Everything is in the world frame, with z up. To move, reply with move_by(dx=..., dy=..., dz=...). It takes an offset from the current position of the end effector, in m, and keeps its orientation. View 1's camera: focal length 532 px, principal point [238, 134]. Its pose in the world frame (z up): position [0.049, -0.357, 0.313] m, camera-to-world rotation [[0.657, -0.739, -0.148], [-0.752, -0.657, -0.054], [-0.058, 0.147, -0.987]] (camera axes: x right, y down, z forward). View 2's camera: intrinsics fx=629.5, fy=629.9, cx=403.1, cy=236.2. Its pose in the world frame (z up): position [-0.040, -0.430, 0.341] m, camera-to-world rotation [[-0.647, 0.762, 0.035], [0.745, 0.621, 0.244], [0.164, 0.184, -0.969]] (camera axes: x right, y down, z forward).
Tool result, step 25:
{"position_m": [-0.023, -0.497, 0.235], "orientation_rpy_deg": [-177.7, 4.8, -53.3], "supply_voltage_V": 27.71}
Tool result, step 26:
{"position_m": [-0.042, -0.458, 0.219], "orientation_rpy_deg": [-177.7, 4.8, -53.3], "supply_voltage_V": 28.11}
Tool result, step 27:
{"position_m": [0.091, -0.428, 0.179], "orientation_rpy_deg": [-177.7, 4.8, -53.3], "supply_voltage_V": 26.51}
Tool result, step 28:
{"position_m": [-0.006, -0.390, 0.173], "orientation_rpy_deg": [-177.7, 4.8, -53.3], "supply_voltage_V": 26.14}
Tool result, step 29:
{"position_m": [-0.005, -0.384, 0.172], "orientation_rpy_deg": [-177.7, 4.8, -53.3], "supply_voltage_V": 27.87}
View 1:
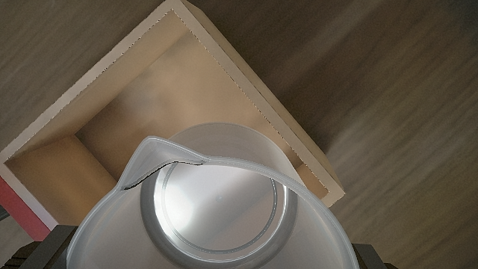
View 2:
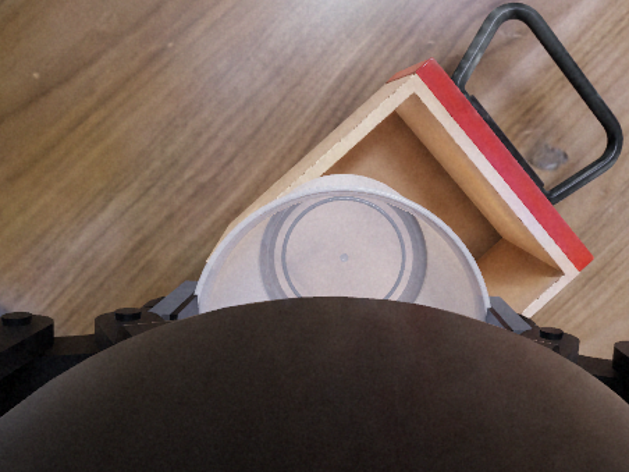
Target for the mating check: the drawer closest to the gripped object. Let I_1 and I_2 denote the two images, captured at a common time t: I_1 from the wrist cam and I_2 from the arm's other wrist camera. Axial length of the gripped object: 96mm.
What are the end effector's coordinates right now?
[-0.005, -0.384, 0.172]
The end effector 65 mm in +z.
move_by(dx=0.000, dy=0.000, dz=0.065)
